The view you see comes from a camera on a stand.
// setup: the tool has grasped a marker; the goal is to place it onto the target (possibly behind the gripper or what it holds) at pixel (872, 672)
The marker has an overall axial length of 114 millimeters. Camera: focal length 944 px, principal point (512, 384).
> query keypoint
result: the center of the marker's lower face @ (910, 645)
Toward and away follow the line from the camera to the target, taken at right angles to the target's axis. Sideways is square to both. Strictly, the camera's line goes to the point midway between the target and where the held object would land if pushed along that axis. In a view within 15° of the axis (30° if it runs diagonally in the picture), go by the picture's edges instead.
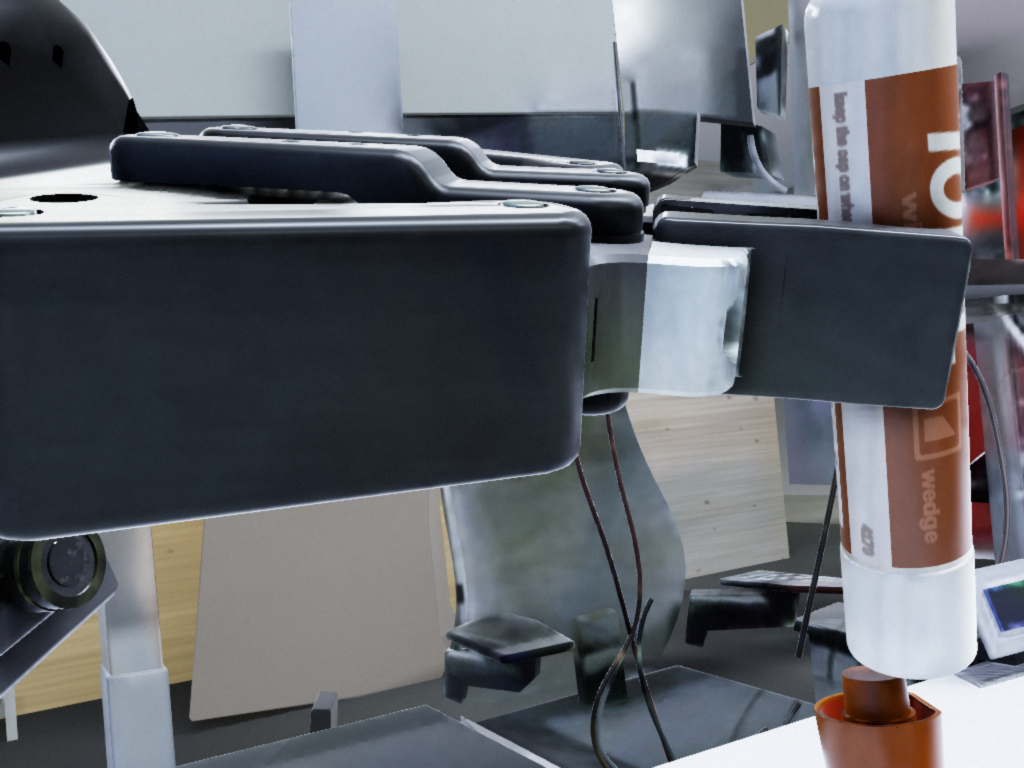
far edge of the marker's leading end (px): (906, 613)
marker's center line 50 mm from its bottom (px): (893, 319)
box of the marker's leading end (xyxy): [846, 613, 976, 680]
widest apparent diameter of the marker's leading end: 131 px
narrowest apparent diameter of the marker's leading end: 66 px
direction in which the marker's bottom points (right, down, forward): [0.16, 0.95, 0.27]
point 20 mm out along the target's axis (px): (857, 542)
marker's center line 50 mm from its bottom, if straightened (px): (869, 312)
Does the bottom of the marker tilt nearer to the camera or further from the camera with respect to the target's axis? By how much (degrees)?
further, 19 deg
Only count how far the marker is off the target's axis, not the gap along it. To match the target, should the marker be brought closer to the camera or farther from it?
Farther
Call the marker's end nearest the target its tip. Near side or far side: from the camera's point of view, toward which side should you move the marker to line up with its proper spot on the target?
Far side
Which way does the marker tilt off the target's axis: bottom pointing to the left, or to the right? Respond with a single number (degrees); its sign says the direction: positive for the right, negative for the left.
-3
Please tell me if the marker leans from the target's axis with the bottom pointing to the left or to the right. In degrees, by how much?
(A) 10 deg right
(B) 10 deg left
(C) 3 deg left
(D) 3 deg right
C
